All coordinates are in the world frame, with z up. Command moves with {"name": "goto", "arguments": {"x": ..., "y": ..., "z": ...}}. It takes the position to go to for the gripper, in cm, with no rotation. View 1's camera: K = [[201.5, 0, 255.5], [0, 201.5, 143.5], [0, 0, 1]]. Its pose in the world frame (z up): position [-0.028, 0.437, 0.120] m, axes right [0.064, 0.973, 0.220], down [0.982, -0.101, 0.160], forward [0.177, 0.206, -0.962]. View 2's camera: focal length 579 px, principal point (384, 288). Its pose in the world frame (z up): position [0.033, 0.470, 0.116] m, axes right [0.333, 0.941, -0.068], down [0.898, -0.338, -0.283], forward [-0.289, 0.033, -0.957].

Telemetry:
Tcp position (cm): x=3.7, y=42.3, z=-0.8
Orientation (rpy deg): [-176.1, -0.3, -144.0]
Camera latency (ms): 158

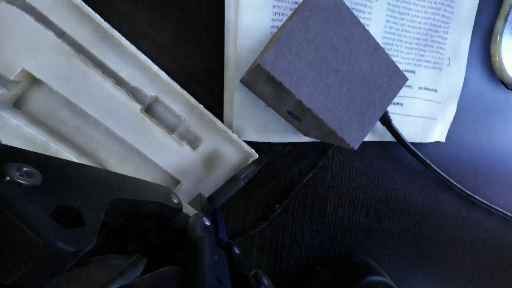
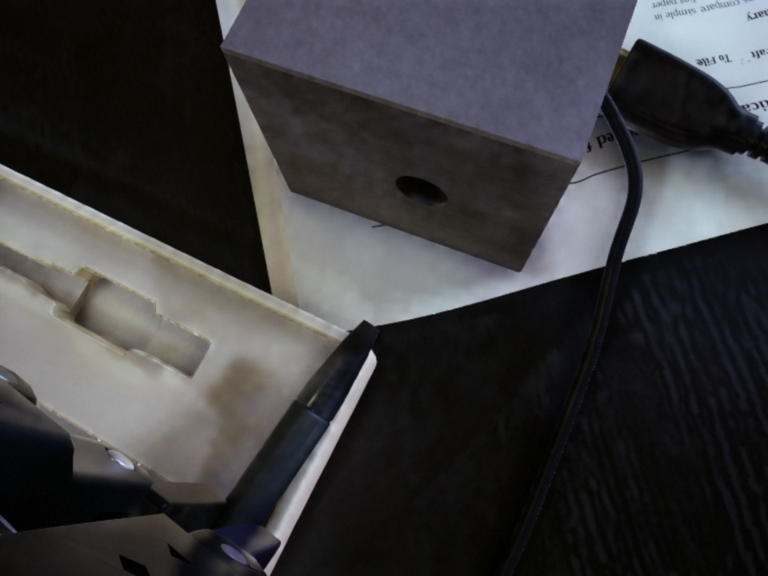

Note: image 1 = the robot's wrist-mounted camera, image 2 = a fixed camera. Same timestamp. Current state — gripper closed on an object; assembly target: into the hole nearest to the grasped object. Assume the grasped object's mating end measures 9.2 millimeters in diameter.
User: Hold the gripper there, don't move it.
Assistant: {"name": "goto", "arguments": {"x": 3.7, "y": 42.3, "z": -0.8}}
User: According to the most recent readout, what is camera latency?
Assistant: 158 ms
